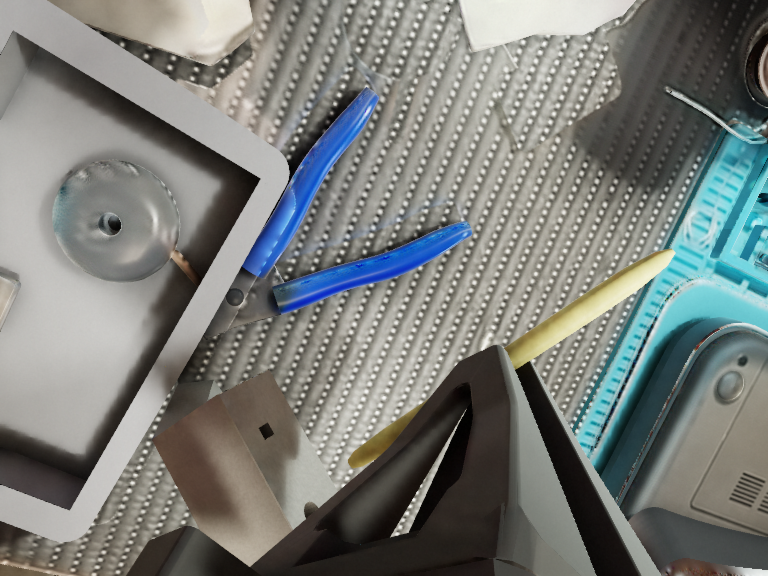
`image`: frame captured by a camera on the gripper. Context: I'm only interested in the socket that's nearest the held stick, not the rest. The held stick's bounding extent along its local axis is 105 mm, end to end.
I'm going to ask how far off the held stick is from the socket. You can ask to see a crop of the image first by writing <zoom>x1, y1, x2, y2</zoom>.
<zoom>240, 386, 430, 576</zoom>
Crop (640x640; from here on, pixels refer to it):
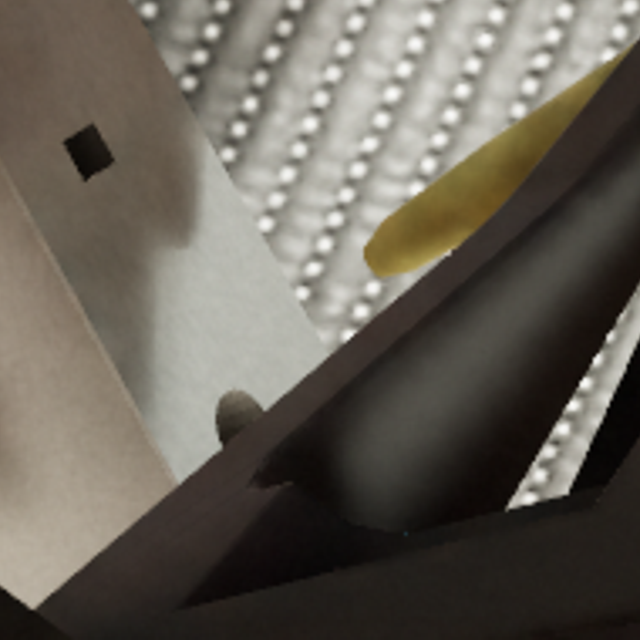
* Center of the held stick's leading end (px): (374, 261)
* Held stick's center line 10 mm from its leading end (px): (456, 207)
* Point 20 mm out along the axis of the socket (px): (383, 373)
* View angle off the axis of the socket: 41°
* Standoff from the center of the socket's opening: 2.4 cm
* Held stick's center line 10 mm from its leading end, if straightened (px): (451, 226)
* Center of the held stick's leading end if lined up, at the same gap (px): (417, 360)
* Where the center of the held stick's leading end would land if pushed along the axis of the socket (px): (206, 336)

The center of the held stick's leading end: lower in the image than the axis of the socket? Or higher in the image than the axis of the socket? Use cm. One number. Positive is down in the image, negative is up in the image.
-0.9

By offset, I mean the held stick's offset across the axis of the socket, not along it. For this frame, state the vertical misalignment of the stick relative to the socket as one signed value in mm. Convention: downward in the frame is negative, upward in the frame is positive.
+9 mm

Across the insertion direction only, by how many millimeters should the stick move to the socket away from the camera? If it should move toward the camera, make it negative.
+1 mm

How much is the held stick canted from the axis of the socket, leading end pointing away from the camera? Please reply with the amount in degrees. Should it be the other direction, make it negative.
-10

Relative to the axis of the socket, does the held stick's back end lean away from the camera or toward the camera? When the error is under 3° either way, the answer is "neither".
Away

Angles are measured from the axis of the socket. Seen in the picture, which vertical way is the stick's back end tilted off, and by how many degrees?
Up, 8°

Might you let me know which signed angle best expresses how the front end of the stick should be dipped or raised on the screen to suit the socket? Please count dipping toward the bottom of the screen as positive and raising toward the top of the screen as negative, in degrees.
-8°
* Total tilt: 13°
